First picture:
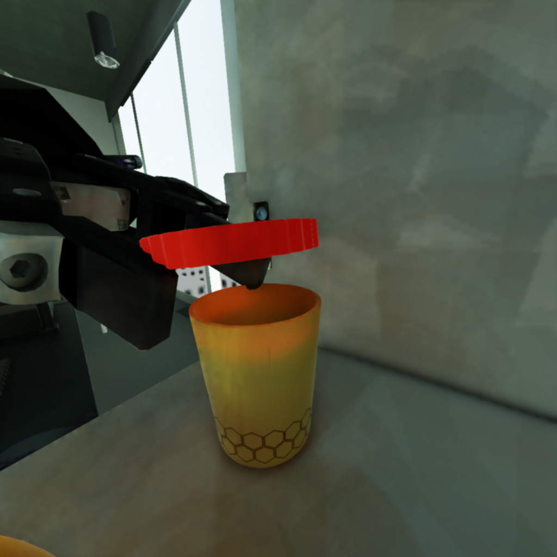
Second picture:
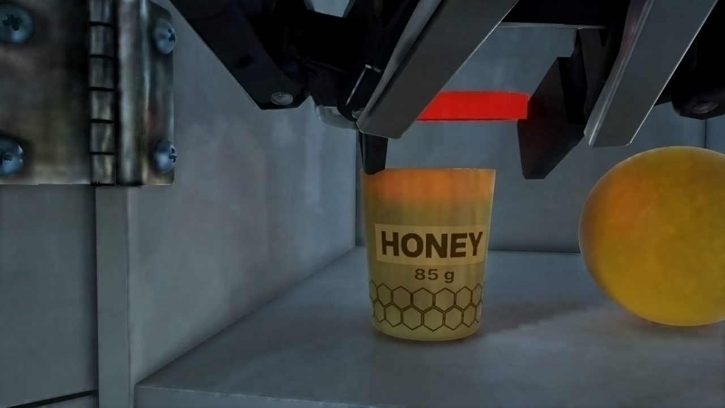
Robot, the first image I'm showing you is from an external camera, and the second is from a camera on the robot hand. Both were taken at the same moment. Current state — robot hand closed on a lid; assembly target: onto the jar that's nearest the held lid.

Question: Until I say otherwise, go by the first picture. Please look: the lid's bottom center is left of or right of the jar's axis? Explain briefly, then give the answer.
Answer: Bottom at (237,255), jar at (256,299)
Gap along the axis ≈ 16.6 mm
Pushed straight on, it lands at (242,305)
Its miss has a component of 15.0 px left
Scale that way ≈ 2.97 px/mm
Offset = 15.0 / 2.97 = 5.1 mm
Answer: Left

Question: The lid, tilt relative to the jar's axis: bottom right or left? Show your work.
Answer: Bottom at (237,255)
10 mm back along its center line: (232,222)
If it were straight, that would be at (234,222)
The difference has a component of 2.4 px left
At about 3.38 px/mm, that's 2.4 / 3.38 = 0.7 mm
Its top leans asin(0.7 / 10) = 4° that way, so its bottom points right
Answer: Right

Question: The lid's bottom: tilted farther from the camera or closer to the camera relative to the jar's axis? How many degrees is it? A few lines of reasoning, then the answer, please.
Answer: If it were straight, the lid would be seen about 83° from end-on
It's seen about 87° from end-on
Its top leans 87 - 83 = 4° farther from the camera, so its bottom points closer to the camera
Answer: Closer, 4 degrees

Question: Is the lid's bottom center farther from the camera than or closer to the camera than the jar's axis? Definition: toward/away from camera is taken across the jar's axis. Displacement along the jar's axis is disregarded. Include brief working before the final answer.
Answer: The first picture: bottom at (237,255), jar at (256,299)
The second picture: bottom at (450,119), jar at (426,169)
Let g be the gap along the axis, d the offset away from the first picture's camera, and s the offset to the right in the first picture
s ≈ -5.1 mm
In the first picture it looks 14.0 mm out along the axis: 0.95 g + 0.31 d + 0.01 s = 14.0
In the second picture it looks 7.4 mm across the axis (right is positive): -0.74 d - 0.67 s = 7.4
Solving: g = 16.5 mm, d = -5.4 mm
Answer: Closer
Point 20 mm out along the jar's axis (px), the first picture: (252,242)
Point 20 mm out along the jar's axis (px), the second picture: (427,109)
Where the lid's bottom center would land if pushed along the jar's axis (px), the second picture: (449,169)

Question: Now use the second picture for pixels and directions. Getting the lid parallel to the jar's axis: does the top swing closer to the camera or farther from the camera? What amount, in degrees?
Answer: Farther, 5 degrees

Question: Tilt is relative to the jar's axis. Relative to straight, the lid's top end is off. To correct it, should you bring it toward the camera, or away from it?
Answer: away

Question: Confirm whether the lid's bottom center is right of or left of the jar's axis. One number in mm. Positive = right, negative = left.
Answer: +7.4

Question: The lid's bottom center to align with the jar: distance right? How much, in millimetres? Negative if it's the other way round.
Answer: -7.4
